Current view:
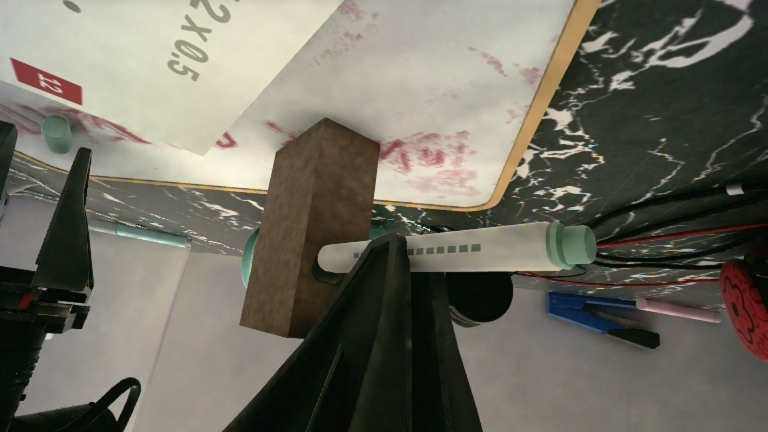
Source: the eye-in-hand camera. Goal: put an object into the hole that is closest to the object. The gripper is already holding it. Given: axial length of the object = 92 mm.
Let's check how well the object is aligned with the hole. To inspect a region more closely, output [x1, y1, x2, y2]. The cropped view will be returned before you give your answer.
[280, 210, 380, 310]
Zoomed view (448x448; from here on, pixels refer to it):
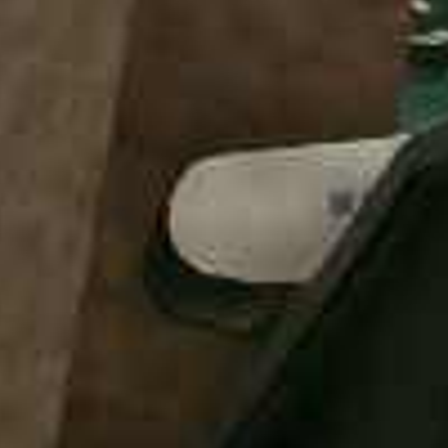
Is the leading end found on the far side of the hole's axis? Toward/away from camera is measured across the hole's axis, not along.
No
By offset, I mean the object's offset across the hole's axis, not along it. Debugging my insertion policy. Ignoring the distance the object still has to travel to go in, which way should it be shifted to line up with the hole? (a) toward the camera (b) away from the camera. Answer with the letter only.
b
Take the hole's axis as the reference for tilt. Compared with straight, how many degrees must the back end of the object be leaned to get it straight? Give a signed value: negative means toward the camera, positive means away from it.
-4°
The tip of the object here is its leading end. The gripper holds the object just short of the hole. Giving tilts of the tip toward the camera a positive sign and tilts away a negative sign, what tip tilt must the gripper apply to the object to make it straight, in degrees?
-4°
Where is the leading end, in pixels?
(226, 220)
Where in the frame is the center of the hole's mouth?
(220, 263)
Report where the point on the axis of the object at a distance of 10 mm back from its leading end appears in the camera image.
(296, 216)
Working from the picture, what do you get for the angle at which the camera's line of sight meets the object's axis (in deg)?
35
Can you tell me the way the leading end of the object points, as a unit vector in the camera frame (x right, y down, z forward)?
[-0.69, 0.12, 0.71]
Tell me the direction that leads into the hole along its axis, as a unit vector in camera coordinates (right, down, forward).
[-0.64, 0.15, 0.75]
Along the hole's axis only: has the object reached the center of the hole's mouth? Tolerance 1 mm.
No
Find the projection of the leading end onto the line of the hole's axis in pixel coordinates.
(254, 261)
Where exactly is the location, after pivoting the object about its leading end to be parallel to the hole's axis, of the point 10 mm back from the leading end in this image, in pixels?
(289, 213)
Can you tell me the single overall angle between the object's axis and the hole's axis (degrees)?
4
